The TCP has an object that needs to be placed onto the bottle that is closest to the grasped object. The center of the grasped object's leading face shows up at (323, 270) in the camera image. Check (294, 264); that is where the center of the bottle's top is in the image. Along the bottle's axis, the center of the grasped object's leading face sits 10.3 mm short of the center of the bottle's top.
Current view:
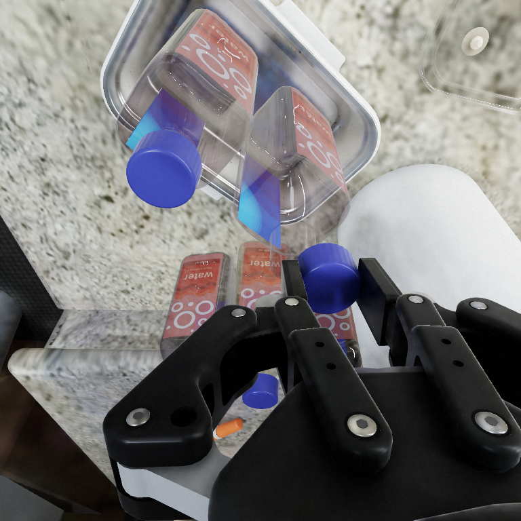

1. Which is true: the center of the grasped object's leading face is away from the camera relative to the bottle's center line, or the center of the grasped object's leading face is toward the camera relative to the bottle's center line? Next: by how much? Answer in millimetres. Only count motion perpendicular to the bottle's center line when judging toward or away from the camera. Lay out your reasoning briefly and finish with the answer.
Leading end at (323, 270), bottle at (294, 264)
Gap along the axis ≈ 10.3 mm
Pushed straight on, it lands at (321, 256)
Its miss has a component of 5.9 px toward the camera
Scale that way ≈ 1.41 px/mm
Offset = 5.9 / 1.41 = 4.2 mm
So: toward, 4.2 mm
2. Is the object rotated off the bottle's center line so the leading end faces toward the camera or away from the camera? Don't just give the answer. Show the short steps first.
Leading end at (323, 270)
10 mm back along its center line: (327, 282)
If it were straight, that would be at (325, 284)
The difference has a component of 2.5 px toward the camera
At about 1.45 px/mm, that's 2.5 / 1.45 = 1.7 mm
Its tail end leans asin(1.7 / 10) = 10° that way, so its leading end points away from the camera
So: away
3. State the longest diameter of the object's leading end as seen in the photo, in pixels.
63 px
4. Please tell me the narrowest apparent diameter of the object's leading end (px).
51 px
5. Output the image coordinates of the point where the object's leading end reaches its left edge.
(292, 274)
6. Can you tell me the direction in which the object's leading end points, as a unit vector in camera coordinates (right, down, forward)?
[-0.01, -0.54, 0.84]
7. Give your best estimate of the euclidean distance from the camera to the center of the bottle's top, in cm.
19.5 cm
